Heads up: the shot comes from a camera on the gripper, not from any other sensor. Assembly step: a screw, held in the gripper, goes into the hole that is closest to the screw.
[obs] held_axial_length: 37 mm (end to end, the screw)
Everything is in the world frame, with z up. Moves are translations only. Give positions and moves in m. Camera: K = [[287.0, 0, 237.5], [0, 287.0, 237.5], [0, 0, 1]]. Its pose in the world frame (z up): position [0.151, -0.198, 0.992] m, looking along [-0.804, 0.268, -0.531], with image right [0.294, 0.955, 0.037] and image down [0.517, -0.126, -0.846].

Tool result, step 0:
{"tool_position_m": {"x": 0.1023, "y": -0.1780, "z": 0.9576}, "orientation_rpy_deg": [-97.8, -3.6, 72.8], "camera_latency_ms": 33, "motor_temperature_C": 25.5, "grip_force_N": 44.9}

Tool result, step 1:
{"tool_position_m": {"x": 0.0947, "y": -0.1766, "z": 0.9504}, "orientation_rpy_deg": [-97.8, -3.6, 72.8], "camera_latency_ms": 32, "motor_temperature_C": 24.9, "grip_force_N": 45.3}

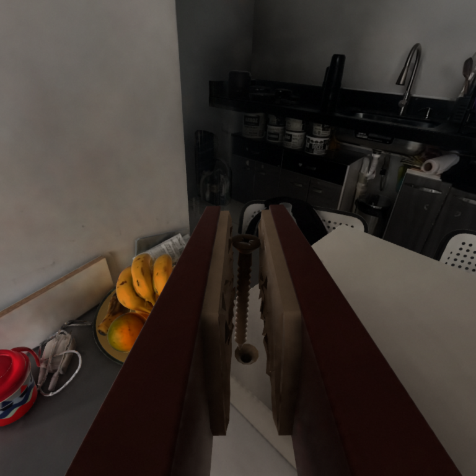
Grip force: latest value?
45.3 N

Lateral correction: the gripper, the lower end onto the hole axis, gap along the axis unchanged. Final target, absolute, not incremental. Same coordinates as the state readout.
{"x": 0.0918, "y": -0.1732, "z": 0.9504}

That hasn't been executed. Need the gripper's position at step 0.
{"x": 0.1023, "y": -0.1780, "z": 0.9576}
